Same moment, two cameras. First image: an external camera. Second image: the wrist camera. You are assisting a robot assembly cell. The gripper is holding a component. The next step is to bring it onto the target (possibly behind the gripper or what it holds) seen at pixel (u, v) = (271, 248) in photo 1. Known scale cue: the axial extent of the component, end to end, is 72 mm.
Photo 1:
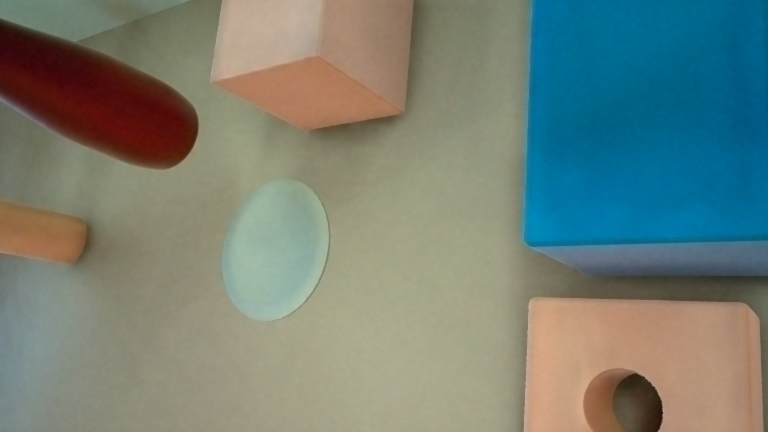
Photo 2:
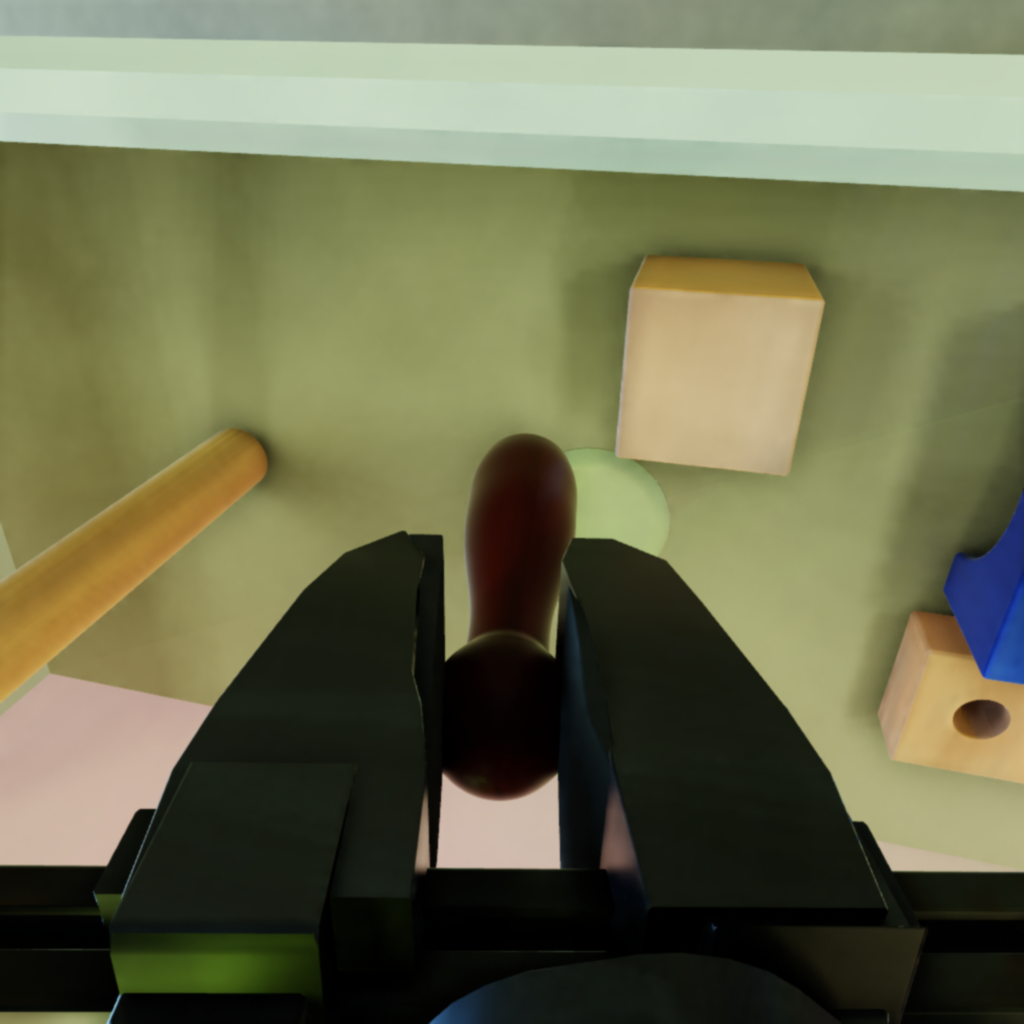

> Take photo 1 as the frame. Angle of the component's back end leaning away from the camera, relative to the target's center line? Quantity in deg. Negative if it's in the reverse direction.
-10
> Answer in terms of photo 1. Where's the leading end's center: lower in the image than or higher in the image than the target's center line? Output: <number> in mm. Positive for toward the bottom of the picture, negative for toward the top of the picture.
-17.4
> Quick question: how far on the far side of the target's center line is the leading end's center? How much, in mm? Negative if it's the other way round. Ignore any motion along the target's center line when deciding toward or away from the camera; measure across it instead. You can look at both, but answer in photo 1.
16.1
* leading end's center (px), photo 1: [169, 133]
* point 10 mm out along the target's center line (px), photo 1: [240, 240]
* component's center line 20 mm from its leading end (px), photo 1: [96, 100]
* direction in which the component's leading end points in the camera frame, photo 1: [0.41, 0.21, 0.89]
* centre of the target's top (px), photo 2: [592, 518]
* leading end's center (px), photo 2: [525, 473]
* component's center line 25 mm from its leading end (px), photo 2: [518, 544]
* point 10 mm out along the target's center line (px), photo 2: [585, 540]
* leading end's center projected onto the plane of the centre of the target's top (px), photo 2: [550, 425]
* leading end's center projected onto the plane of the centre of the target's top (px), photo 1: [251, 166]
